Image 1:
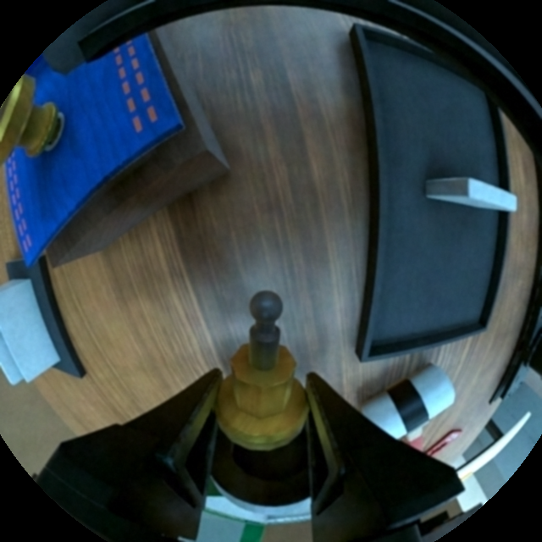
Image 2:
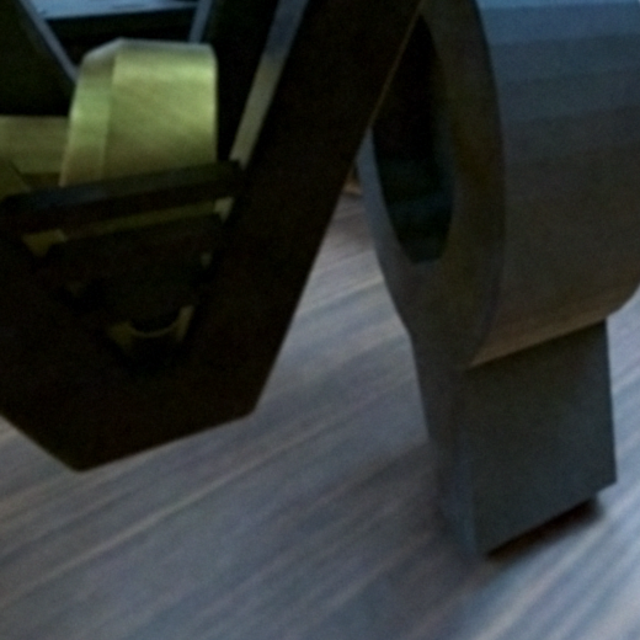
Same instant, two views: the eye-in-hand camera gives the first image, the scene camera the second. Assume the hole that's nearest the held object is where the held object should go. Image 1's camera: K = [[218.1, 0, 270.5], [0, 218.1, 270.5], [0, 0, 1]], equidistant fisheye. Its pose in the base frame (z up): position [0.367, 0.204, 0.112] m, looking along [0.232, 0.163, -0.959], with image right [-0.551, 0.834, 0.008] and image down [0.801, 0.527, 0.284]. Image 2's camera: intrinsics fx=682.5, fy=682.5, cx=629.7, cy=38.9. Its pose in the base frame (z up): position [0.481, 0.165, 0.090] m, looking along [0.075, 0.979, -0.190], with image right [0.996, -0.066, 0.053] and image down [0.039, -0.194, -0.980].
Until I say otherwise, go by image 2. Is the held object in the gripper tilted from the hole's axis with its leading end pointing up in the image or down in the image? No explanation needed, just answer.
down
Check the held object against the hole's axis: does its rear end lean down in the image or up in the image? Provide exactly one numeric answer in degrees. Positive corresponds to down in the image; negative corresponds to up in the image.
-8
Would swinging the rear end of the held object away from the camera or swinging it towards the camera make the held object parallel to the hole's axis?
away
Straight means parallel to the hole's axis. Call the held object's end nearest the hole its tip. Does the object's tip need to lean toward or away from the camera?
It needs to lean toward the camera.
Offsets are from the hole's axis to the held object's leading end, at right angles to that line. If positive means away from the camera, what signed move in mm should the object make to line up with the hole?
+4 mm
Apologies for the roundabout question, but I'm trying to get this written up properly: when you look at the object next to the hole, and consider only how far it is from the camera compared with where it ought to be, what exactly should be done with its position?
Move it farther from the camera
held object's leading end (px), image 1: (261, 410)
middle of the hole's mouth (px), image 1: (271, 445)
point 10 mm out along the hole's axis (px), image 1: (272, 436)
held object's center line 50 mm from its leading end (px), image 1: (265, 323)
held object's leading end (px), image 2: (195, 205)
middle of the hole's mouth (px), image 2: (404, 128)
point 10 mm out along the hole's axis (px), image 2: (332, 138)
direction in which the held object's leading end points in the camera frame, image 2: [0.81, 0.08, 0.58]
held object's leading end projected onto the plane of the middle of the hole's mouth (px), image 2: (417, 167)
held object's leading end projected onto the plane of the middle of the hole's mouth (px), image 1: (260, 439)
